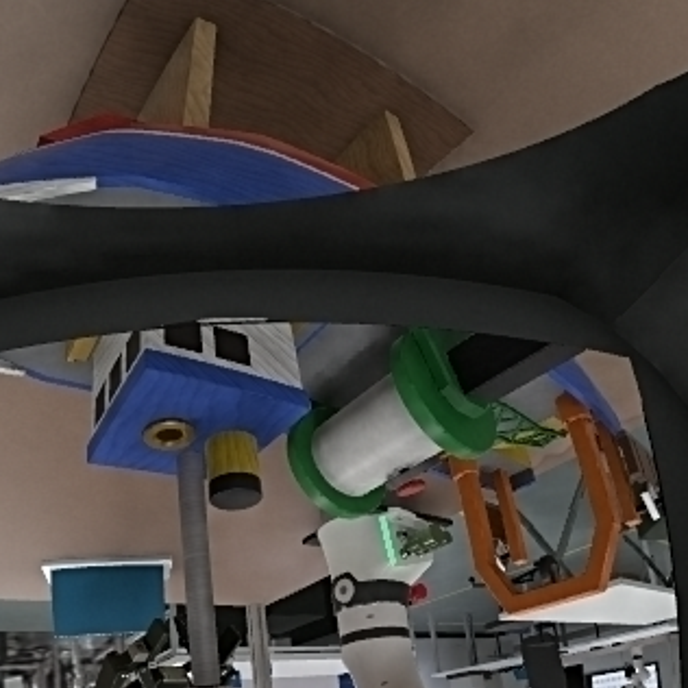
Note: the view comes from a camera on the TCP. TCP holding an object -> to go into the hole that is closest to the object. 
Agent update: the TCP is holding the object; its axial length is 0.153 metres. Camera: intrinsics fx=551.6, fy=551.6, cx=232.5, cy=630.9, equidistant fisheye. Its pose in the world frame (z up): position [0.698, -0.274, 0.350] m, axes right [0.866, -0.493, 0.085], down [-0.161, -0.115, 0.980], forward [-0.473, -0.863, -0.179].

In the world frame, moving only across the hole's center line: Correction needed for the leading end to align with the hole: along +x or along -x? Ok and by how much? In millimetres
-x, 4.6 mm
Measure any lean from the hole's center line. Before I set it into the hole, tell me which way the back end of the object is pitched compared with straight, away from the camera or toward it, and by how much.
Away from the camera by 6°
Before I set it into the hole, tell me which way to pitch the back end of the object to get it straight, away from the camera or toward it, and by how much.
Toward the camera by 6°
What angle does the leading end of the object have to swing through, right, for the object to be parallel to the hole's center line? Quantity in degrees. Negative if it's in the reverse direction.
0
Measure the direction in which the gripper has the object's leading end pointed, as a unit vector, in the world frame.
[0.05, 0.09, -0.99]
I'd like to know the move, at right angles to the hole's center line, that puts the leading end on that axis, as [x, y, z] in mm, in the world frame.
[-4.6, 3.3, 0.0]
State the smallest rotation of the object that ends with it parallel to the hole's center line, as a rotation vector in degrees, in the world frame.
[-5, 3, 0]
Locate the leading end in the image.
[188, 451]
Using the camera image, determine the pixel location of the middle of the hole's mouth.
[169, 437]
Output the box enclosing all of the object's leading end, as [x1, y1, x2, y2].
[176, 446, 200, 455]
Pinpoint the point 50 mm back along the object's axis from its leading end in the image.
[200, 611]
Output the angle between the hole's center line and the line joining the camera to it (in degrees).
59 degrees
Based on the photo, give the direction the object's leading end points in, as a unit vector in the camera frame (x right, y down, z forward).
[-0.09, -0.99, 0.08]
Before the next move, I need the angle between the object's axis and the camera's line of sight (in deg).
67 degrees
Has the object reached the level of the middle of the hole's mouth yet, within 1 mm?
no
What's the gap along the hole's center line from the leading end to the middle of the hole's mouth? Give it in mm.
5.4 mm
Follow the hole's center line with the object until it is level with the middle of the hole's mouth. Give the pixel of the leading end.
[187, 436]
